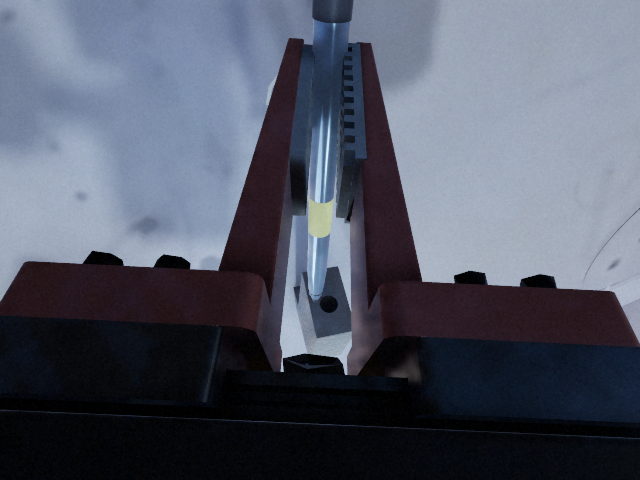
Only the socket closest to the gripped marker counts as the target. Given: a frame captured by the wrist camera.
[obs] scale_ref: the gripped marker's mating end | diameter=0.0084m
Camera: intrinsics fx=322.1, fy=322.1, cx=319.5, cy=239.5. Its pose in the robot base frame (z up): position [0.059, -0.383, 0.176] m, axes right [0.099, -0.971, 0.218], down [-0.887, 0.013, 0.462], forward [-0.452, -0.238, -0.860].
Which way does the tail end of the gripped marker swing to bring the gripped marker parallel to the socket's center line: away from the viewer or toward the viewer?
Toward

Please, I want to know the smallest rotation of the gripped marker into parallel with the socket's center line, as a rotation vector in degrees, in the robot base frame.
[2, -11, -1]

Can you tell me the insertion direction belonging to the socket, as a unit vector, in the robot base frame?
[-0.85, -0.10, -0.51]

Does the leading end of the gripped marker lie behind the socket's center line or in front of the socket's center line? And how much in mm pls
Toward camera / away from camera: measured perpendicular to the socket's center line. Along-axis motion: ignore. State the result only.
In front, 4.6 mm

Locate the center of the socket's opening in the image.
(328, 304)

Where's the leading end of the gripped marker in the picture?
(315, 300)

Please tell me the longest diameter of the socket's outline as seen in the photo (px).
18 px

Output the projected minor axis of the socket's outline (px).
17 px

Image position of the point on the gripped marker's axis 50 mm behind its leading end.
(319, 231)

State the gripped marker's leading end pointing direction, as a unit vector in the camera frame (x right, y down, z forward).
[-0.04, 0.68, 0.74]

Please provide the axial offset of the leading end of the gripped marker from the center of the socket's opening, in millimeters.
10.7 mm

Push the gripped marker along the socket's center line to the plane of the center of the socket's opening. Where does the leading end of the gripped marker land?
(313, 308)
